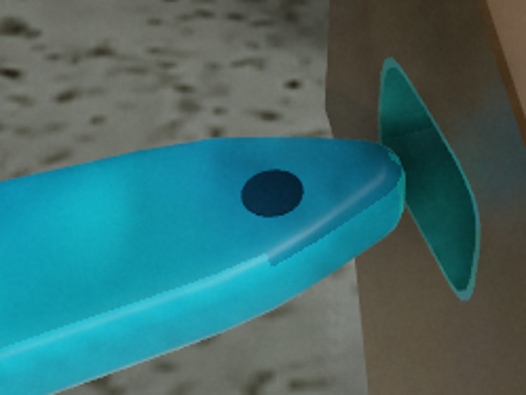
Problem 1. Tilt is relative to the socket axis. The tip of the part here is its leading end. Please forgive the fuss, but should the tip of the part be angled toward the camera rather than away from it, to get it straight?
No
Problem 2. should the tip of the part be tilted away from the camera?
yes
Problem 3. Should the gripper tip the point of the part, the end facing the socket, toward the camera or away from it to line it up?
Away from it
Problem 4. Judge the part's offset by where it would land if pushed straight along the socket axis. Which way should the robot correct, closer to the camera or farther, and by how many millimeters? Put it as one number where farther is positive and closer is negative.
+2.0 mm
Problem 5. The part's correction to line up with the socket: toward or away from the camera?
Away
